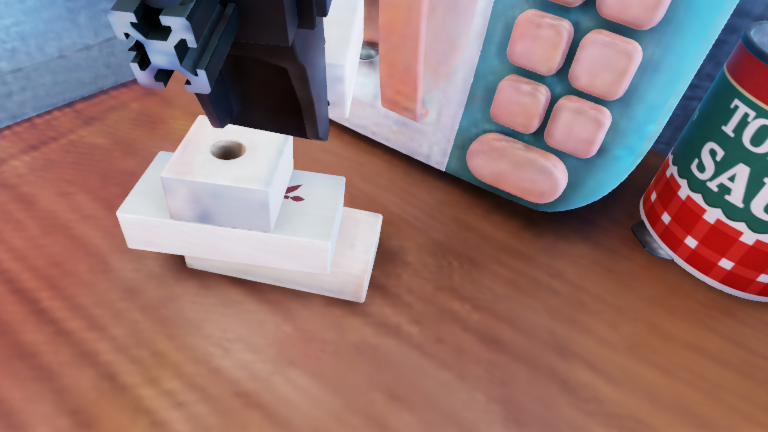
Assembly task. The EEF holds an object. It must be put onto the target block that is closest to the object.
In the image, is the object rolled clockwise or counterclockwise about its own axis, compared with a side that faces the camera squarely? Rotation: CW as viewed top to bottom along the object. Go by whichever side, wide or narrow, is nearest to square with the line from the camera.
clockwise
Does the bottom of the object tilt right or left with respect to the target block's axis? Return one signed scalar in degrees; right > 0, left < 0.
7
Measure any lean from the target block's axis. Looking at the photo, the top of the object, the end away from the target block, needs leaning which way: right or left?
right
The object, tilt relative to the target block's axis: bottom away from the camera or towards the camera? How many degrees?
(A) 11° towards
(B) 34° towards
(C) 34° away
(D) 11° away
D
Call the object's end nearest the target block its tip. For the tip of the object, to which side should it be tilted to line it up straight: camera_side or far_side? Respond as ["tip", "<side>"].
["tip", "camera_side"]
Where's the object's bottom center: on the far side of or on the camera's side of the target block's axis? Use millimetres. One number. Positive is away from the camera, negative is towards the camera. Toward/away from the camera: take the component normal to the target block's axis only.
-5
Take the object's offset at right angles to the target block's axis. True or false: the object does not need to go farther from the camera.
False
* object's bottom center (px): (297, 69)
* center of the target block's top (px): (231, 149)
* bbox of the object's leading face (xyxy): [220, 26, 363, 119]
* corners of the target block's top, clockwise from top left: (198, 113), (293, 127), (270, 190), (158, 175)
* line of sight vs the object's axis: 51°
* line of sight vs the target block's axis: 54°
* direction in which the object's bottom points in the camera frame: [-0.04, 0.56, 0.82]
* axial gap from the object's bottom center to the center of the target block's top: 27 mm
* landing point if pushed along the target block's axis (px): (297, 158)
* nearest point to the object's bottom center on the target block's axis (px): (221, 58)
